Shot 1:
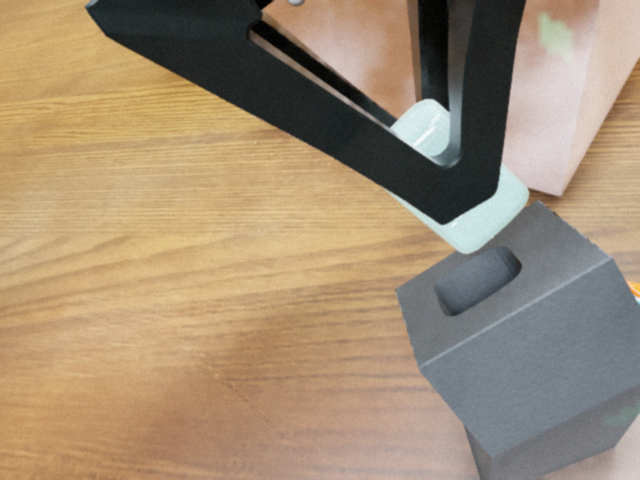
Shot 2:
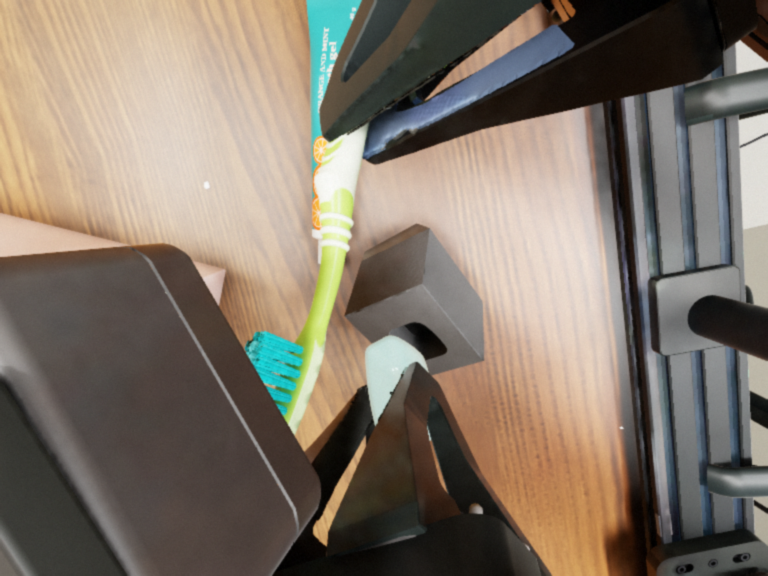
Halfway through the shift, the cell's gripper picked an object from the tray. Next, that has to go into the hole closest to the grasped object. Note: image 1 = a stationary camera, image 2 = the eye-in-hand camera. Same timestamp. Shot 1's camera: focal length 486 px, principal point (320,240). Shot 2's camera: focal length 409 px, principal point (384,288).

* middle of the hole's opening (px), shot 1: (475,279)
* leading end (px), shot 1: (491,217)
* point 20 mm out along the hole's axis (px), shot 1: (436,223)
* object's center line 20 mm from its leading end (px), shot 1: (443,173)
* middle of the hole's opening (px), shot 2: (416,342)
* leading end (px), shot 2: (392,349)
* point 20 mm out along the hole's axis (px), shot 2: (411,382)
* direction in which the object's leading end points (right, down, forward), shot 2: [-0.12, -0.71, 0.69]
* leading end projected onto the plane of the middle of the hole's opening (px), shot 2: (396,327)
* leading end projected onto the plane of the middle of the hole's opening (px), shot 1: (512,251)
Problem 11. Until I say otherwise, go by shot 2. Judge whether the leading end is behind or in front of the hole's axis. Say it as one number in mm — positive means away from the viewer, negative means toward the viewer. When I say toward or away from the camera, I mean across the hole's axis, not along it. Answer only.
-8.0
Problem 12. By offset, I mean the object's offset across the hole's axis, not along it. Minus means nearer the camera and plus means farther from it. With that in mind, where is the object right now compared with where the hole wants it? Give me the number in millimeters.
-8.0 mm
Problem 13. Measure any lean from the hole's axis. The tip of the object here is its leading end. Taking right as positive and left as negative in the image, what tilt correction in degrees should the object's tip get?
16°
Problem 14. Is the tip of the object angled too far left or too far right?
Too far left
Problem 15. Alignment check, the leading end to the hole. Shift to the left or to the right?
right
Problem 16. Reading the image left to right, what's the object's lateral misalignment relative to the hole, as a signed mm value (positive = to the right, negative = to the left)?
-9.3 mm
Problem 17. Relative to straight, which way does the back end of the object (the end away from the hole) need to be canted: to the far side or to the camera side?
Camera side
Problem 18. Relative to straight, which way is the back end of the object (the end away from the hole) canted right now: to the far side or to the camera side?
Far side
